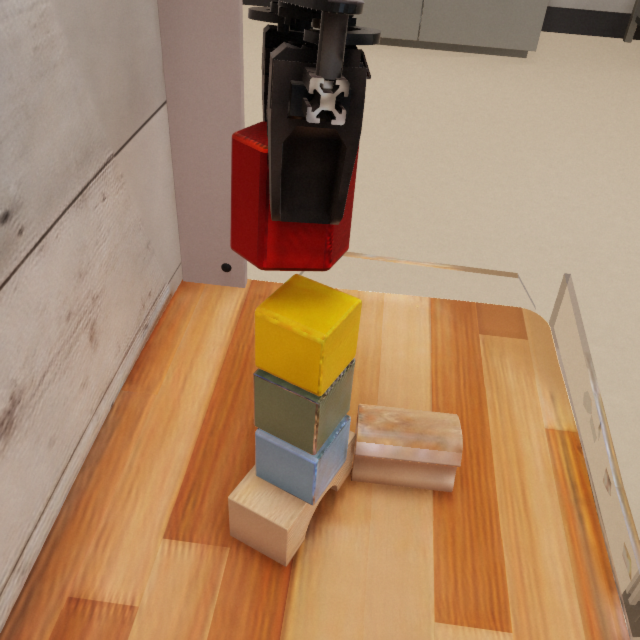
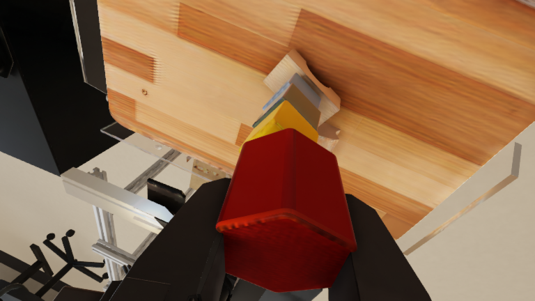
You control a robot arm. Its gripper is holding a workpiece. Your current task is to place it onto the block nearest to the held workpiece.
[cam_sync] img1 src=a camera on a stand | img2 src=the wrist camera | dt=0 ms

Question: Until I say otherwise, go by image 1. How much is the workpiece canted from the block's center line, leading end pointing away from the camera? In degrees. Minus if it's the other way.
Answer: -11

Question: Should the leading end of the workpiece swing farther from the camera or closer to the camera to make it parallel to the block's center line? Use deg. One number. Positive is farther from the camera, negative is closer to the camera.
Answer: 11

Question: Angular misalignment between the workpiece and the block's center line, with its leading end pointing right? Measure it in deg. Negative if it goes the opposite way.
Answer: -1

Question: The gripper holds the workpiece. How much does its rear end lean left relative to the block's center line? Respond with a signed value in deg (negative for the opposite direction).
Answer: -1

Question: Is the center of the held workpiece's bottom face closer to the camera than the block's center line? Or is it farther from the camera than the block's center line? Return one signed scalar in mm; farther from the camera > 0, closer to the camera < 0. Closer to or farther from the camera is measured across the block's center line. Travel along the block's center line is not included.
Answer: 8

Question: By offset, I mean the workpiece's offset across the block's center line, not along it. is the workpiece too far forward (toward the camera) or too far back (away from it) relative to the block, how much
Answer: too far back, 8 mm
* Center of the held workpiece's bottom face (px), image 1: (289,250)
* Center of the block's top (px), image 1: (309,302)
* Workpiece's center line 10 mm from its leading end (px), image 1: (291,224)
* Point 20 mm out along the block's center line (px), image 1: (311,256)
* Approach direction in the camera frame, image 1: [-0.05, 0.78, 0.63]
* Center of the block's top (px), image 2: (273,156)
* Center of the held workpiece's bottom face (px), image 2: (285,168)
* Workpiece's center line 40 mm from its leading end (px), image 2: (280,258)
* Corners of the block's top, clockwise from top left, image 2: (237,152), (273,119), (313,160), (273,186)
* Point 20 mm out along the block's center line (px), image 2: (262,180)
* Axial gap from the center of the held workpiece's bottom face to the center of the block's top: 16 mm
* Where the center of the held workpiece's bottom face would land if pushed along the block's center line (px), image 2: (293,149)
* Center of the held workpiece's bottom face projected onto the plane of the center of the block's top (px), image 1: (288,288)

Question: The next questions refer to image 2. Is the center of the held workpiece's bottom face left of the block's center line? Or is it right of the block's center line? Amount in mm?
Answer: Right, 7 mm
